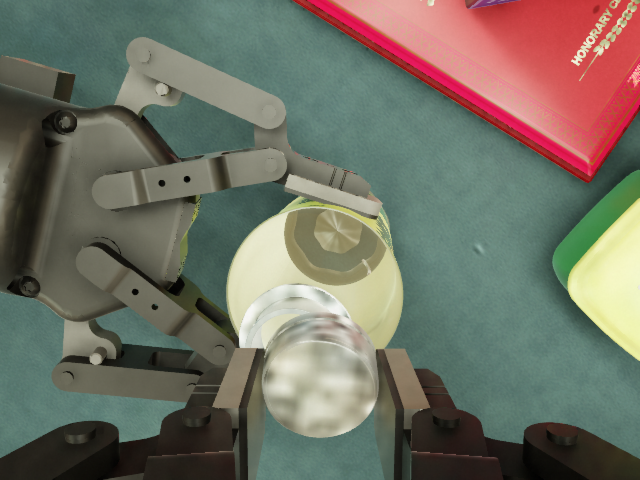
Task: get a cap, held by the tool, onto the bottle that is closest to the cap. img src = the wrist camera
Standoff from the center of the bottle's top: 5 mm
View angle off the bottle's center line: 21 degrees
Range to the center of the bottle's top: 16.9 cm
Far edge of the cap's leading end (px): (306, 409)
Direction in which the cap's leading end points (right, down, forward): [0.00, -0.34, 0.94]
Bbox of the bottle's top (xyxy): [244, 308, 340, 401]
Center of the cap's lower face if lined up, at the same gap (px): (289, 361)
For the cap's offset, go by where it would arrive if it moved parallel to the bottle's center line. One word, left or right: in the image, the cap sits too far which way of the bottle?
right
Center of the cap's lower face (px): (320, 362)
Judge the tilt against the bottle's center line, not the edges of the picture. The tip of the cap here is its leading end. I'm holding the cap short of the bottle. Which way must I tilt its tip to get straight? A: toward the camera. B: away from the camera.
B
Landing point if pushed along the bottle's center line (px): (321, 356)
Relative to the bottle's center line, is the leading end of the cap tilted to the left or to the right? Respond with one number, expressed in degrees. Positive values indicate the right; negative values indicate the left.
-6
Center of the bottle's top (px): (292, 355)
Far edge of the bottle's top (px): (280, 399)
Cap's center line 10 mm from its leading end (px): (320, 384)
